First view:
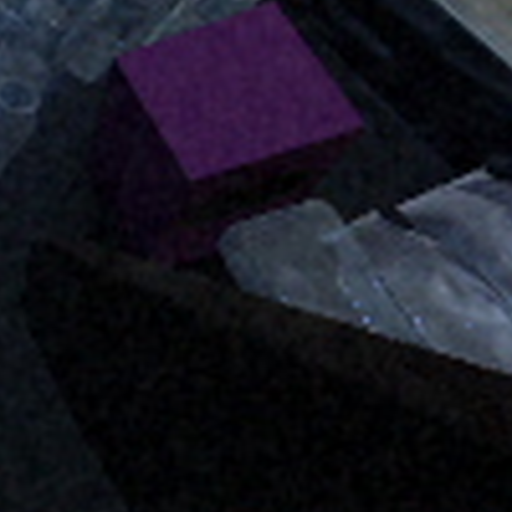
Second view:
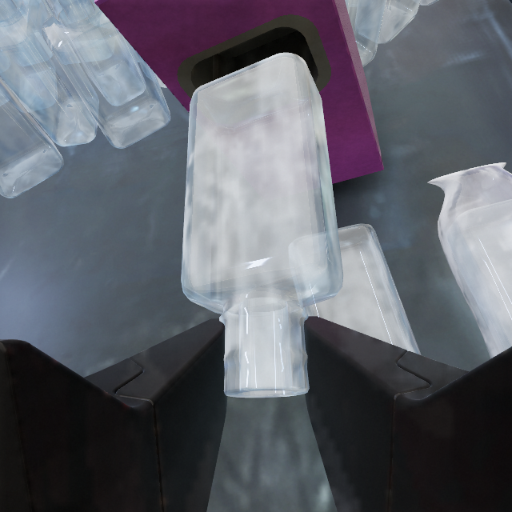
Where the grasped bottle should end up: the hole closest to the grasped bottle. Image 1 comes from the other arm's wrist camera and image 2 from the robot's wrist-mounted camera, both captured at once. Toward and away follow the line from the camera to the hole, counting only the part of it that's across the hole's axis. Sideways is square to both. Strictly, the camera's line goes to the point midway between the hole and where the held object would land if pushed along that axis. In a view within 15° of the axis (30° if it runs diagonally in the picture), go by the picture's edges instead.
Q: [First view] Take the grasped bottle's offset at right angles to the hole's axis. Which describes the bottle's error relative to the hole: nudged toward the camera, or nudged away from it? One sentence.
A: It's nudged toward the camera.

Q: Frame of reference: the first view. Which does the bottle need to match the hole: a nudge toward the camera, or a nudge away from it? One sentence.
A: It needs a nudge away from the camera.

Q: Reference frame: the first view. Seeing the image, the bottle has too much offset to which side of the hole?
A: The right
